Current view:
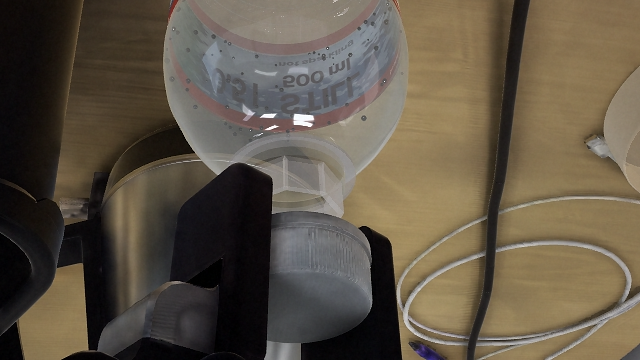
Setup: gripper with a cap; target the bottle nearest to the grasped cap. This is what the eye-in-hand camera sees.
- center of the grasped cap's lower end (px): [296, 255]
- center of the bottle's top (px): [291, 217]
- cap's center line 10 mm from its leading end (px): [297, 300]
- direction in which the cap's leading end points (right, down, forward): [-0.05, -0.77, 0.63]
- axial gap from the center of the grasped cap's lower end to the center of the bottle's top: 18.7 mm
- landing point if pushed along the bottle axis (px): [293, 179]

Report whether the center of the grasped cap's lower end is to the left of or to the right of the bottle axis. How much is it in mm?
right, 0.6 mm

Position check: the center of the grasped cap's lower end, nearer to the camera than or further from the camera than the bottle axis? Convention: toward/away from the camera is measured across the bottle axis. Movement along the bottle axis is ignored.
nearer

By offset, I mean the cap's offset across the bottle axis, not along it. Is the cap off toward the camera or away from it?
toward

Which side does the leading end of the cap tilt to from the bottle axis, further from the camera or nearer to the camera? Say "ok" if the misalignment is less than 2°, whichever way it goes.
ok

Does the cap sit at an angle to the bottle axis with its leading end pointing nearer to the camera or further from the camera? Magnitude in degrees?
further, 1°
